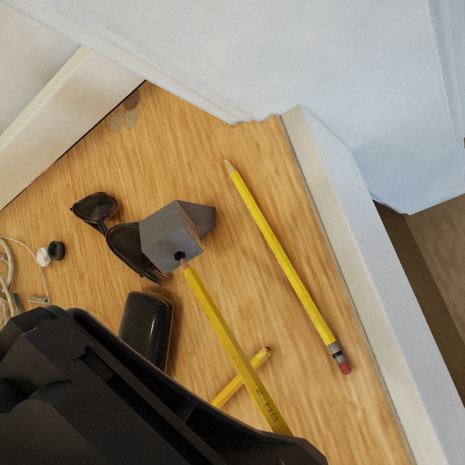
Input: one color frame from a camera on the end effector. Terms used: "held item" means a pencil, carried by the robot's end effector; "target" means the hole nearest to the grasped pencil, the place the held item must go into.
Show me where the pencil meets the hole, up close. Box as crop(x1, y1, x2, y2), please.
crop(140, 200, 240, 300)
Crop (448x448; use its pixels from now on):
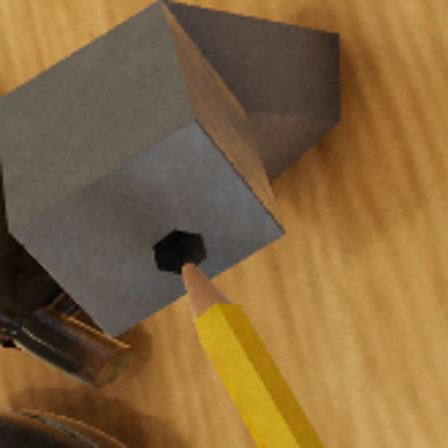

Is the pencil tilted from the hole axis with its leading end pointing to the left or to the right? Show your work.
Leading end at (184, 261)
30 mm back along its center line: (261, 394)
If it were straight, that would be at (218, 396)
The difference has a component of 42.4 px to the right
At about 7.61 px/mm, that's 42.4 / 7.61 = 5.6 mm
Its rear end leans asin(5.6 / 30) = 11° that way, so its leading end points to the left
Final answer: left

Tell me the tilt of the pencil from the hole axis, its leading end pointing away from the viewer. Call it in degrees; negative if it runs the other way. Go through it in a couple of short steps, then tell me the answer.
If it were straight, the pencil would be seen about 38° from end-on
It's seen about 43° from end-on
Its rear end leans 43 - 38 = 5° away from the viewer, so its leading end points toward the viewer
Final answer: -5
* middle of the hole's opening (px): (179, 252)
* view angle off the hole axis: 38°
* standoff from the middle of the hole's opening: 2.2 mm
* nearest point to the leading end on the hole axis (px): (182, 261)
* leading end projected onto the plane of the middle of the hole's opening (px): (182, 252)
